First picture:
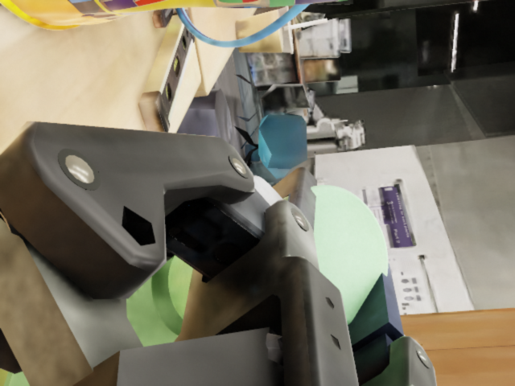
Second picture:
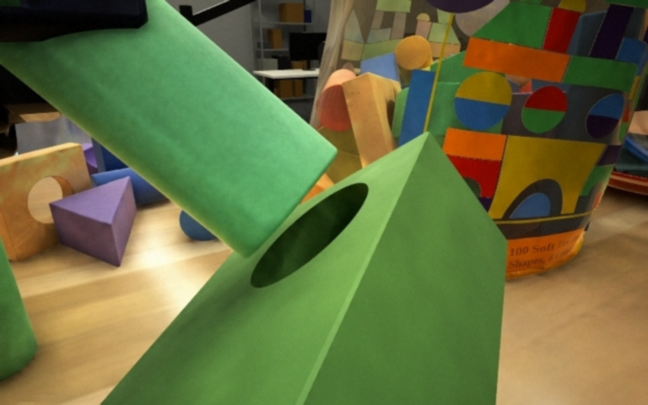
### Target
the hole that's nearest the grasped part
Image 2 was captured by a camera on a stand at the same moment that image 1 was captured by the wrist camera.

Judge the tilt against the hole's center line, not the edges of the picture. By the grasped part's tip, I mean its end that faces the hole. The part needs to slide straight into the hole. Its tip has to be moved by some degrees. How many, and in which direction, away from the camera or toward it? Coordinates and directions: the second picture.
7.3 degrees, away from the camera.
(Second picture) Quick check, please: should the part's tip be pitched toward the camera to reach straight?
No
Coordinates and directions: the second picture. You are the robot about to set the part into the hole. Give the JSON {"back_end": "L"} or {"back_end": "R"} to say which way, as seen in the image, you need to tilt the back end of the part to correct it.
{"back_end": "R"}
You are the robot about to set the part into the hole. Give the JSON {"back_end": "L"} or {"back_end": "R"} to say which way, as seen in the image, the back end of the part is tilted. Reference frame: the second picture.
{"back_end": "L"}
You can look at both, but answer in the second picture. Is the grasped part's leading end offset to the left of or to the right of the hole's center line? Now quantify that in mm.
2 mm right
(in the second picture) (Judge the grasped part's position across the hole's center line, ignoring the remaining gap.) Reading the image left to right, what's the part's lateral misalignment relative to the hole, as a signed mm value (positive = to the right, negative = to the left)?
+2 mm
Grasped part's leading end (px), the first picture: (215, 281)
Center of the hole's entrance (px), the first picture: (198, 284)
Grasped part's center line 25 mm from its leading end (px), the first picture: (248, 274)
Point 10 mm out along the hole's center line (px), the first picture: (214, 283)
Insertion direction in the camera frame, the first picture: [-0.66, 0.17, 0.73]
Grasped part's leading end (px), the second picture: (293, 204)
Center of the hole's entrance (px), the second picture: (307, 231)
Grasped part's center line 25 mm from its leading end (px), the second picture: (218, 141)
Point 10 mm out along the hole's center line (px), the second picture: (283, 203)
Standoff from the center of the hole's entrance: 8 mm
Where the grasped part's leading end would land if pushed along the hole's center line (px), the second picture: (312, 227)
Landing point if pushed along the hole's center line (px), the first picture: (201, 283)
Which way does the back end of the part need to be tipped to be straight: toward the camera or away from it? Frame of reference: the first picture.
The back end needs to be tipped away from the camera.
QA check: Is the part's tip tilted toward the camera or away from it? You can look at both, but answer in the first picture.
The tip is tilted 11.0° away from the camera.
